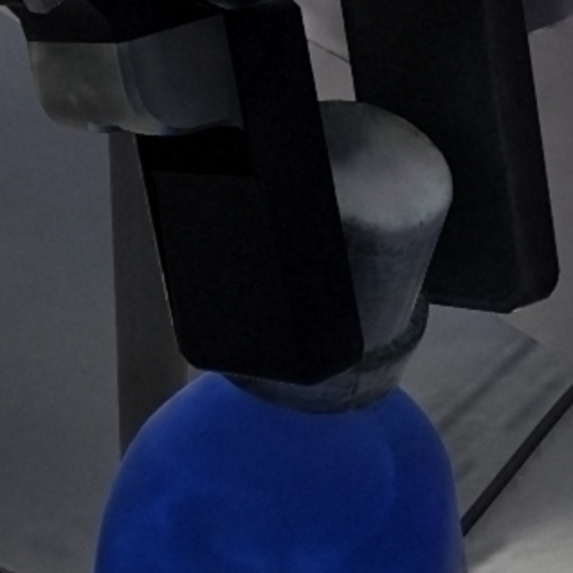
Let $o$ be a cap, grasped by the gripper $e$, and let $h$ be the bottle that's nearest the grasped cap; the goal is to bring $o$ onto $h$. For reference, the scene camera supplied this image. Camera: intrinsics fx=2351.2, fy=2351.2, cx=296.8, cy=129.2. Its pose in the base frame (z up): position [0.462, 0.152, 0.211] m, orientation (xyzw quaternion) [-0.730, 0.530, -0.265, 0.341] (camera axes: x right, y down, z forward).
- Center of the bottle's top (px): [284, 420]
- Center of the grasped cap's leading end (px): [297, 325]
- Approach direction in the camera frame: [-0.02, 0.78, 0.63]
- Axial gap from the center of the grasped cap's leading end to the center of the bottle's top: 7.6 mm
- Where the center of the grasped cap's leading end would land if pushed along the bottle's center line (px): [295, 375]
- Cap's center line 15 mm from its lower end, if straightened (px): [301, 220]

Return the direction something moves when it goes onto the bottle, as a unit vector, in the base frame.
[0.00, 0.00, -1.00]

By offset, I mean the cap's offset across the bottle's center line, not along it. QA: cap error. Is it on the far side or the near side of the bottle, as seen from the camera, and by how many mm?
Far side, 6.9 mm

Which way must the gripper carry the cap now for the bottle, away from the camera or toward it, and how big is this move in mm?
Toward the camera, 6.9 mm.

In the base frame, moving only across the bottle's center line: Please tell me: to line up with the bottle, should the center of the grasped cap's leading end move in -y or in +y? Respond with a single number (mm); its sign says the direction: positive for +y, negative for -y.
-0.9

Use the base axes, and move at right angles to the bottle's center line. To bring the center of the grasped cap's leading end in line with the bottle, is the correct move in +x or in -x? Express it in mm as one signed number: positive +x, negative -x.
-6.9

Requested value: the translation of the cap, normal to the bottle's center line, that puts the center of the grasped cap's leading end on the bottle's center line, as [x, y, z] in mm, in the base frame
[-6.9, -0.9, 0.0]

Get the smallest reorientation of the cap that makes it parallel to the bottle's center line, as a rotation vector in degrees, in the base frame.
[-14, -2, 0]
